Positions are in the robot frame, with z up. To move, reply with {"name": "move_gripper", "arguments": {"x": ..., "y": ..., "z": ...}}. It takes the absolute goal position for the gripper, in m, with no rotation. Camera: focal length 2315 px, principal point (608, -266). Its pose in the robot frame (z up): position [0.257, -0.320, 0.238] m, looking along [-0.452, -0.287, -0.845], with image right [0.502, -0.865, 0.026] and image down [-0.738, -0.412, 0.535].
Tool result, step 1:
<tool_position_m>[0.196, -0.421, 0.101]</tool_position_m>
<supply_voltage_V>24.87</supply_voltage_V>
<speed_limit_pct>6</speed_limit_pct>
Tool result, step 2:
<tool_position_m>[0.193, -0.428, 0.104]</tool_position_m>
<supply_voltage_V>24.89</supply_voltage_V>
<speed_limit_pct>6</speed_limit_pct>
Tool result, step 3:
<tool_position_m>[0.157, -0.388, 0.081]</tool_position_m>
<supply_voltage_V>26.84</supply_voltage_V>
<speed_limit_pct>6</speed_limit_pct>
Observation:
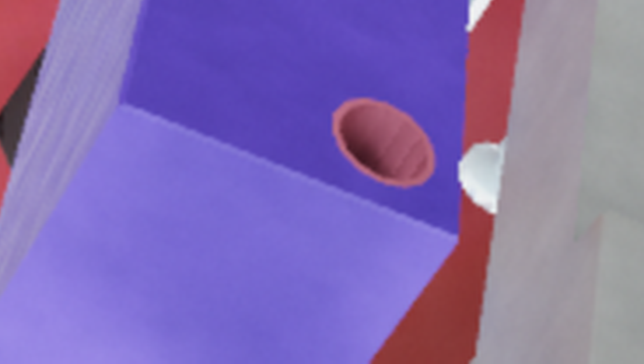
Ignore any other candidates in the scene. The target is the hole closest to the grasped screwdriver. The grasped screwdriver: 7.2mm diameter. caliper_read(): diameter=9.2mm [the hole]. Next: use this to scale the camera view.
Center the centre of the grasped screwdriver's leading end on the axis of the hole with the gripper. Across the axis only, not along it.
{"name": "move_gripper", "arguments": {"x": 0.157, "y": -0.380, "z": 0.073}}
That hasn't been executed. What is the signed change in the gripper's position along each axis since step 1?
[-0.039, 0.033, -0.020]
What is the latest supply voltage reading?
26.84 V
